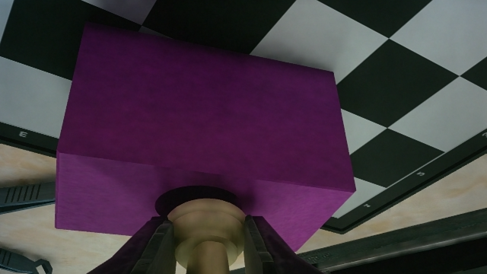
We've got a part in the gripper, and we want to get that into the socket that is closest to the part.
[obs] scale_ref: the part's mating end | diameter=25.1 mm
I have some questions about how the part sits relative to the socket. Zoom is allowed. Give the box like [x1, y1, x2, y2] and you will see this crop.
[110, 94, 290, 274]
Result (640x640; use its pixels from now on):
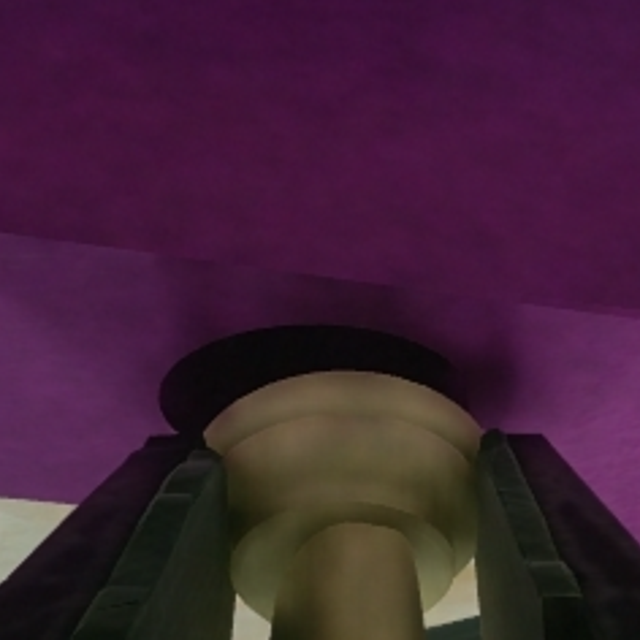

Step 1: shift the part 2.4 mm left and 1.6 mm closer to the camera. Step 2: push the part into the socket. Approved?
No. Swing the part's rear end 12° farther from the camera, pivoting on its leading end. Then make that move, and slide it straight in.

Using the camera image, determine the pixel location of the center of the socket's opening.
(315, 403)

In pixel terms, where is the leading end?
(343, 465)

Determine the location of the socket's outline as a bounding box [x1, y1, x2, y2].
[159, 324, 470, 471]

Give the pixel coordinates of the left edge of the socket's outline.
(158, 402)

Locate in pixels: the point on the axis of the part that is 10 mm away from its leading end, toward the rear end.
(343, 564)

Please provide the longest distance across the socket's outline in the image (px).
312

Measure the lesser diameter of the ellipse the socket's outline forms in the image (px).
147

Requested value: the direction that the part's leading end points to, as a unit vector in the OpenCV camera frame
[-0.05, -0.66, 0.75]

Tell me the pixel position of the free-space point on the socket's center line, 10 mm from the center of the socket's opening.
(313, 512)

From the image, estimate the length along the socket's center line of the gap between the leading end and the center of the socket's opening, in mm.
5.0

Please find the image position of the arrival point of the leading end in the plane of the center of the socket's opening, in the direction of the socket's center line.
(343, 412)
